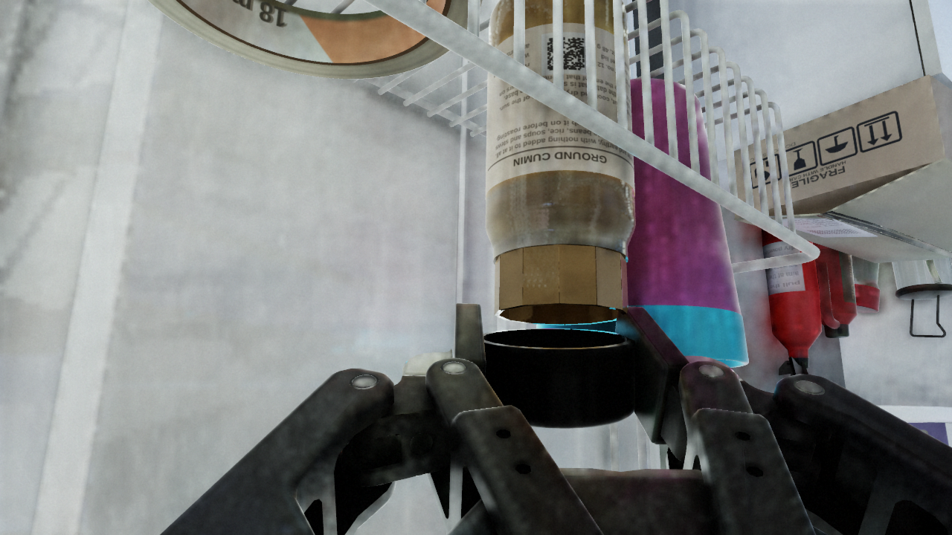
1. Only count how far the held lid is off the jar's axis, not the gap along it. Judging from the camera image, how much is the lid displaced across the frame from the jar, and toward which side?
2 mm toward the left
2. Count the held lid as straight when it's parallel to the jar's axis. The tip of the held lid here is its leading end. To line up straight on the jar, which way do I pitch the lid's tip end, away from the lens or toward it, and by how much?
Away from the lens, 14°
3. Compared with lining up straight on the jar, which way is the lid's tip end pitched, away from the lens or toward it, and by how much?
Toward the lens, 14°
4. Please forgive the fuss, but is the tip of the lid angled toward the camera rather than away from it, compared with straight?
Yes
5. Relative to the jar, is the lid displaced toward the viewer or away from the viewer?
Toward the viewer
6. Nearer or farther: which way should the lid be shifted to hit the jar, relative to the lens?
Farther
